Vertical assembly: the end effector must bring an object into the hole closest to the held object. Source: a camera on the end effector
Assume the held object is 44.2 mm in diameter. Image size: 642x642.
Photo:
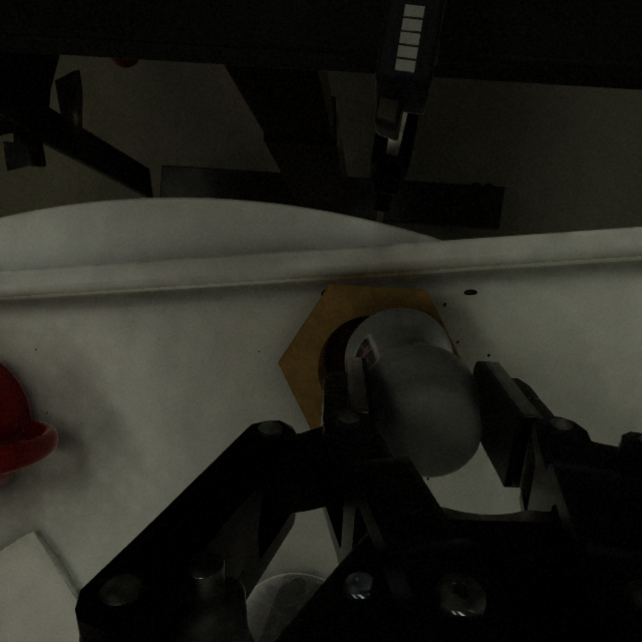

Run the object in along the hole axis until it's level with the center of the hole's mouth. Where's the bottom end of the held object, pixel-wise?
(397, 357)
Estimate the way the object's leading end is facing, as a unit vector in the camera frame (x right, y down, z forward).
[0.00, -0.23, 0.97]
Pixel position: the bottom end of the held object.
(398, 359)
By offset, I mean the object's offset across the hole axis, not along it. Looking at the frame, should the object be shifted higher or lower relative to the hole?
Lower
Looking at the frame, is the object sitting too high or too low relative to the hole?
Too high
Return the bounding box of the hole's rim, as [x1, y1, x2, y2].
[318, 315, 427, 423]
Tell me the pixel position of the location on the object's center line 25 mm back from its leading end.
(407, 380)
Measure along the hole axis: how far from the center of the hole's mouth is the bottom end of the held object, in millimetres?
Unclear from nearly end-on: probably 0 to 15 mm. A look from the side would help.
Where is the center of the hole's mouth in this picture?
(372, 369)
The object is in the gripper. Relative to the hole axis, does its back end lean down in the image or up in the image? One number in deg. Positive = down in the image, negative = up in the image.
11
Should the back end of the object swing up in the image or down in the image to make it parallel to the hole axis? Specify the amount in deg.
11 deg up
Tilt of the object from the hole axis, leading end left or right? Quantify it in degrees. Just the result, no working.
5 deg left
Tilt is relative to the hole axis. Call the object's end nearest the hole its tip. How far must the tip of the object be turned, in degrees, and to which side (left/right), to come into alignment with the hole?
5 degrees, right
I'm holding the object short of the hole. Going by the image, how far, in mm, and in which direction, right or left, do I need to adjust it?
11 mm, left
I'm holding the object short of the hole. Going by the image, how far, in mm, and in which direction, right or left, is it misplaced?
11 mm, right
